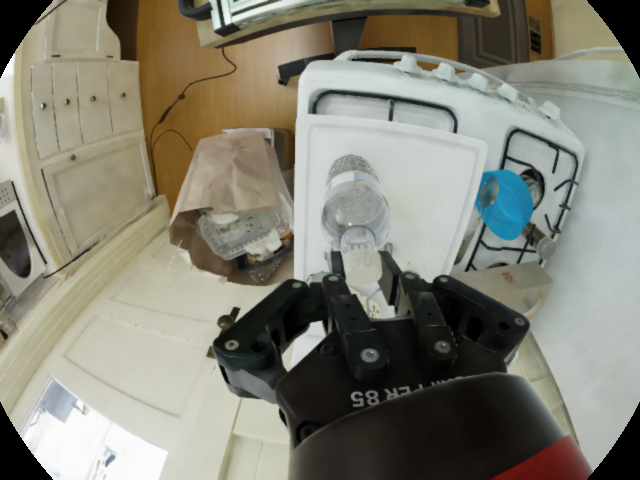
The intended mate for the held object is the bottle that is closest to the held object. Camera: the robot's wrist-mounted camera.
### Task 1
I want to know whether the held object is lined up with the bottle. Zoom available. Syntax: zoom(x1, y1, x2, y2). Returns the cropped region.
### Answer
zoom(310, 190, 410, 290)
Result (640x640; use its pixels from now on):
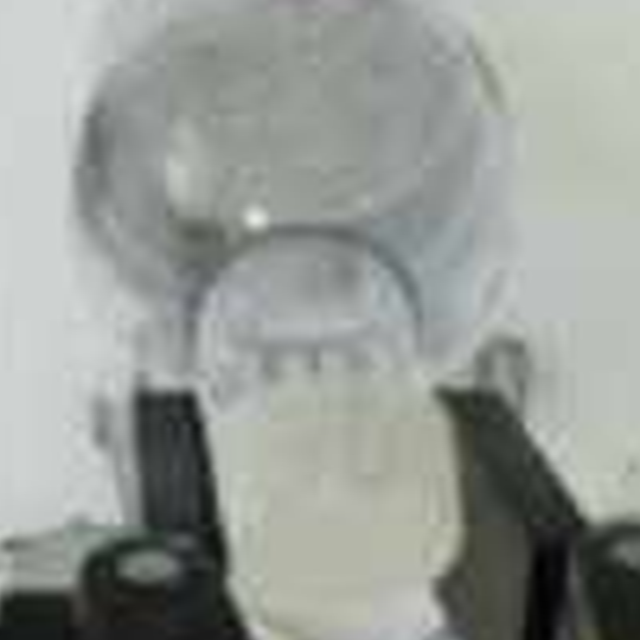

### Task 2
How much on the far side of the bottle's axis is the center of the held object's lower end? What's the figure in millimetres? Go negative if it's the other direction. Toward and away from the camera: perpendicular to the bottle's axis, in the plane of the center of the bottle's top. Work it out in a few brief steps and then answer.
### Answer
Leading end at (320, 449), bottle at (309, 383)
Gap along the axis ≈ 12.4 mm
Pushed straight on, it lands at (314, 385)
Its miss has a component of 2.0 px farther from the camera
Scale that way ≈ 7.54 px/mm
Offset = 2.0 / 7.54 = 0.3 mm
=> 0.3

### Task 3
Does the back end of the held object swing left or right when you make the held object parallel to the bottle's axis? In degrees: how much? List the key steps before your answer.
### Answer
Leading end at (320, 449)
10 mm back along its center line: (329, 533)
If it were straight, that would be at (325, 507)
The difference has a component of 2.6 px right
At about 9.93 px/mm, that's 2.6 / 9.93 = 0.3 mm
Its back end leans asin(0.3 / 10) = 2° that way, so its leading end points left
=> Left, 2°

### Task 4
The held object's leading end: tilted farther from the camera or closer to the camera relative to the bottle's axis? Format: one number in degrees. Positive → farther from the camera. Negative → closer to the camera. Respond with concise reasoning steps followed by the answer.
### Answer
Leading end at (320, 449)
10 mm back along its center line: (329, 533)
If it were straight, that would be at (325, 507)
The difference has a component of 30.8 px farther from the camera
At about 7.82 px/mm, that's 30.8 / 7.82 = 3.9 mm
Its back end leans asin(3.9 / 10) = 23° that way, so its leading end points closer to the camera
=> -23

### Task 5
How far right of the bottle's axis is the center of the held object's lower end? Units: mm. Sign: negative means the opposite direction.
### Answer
0.6

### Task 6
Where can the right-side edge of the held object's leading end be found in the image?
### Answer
(450, 434)

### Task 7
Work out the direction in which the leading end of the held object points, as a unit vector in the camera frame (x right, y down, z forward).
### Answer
[-0.01, -0.80, 0.60]

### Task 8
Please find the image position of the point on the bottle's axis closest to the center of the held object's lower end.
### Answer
(314, 447)

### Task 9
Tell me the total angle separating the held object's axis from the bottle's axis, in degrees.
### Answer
23°
